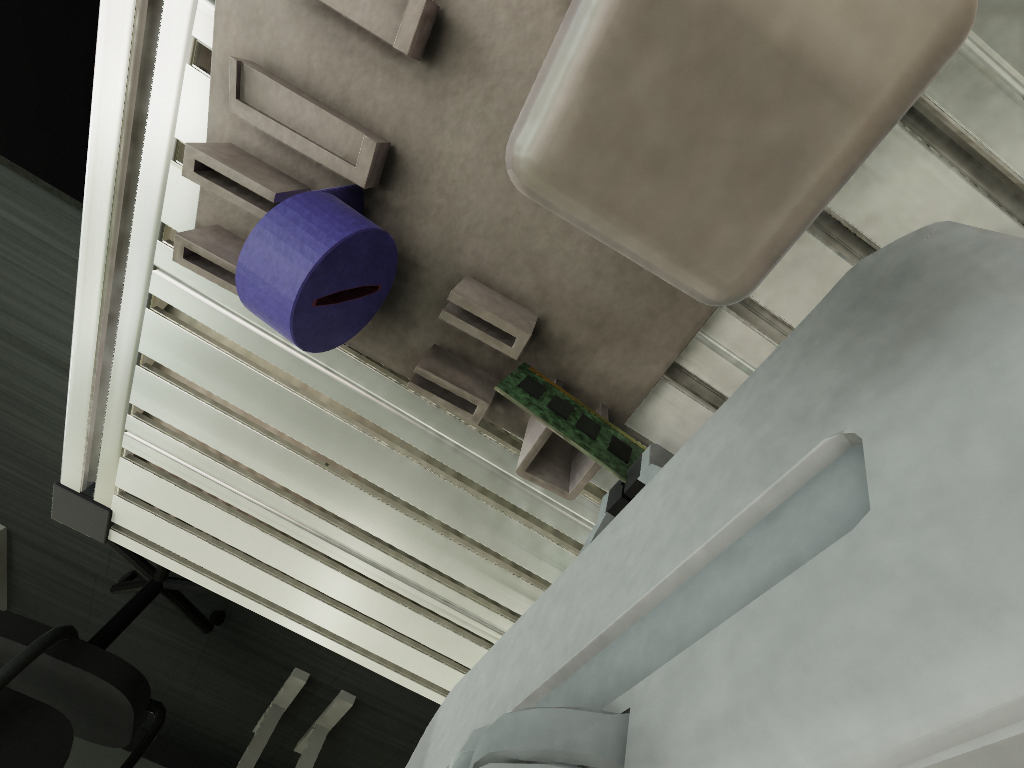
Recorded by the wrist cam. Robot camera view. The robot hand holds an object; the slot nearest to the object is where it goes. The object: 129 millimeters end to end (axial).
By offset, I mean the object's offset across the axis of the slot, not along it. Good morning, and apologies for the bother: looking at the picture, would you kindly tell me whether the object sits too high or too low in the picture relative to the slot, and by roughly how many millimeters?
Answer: Too high, by 10.7 mm
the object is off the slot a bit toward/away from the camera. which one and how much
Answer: away, 22.6 mm
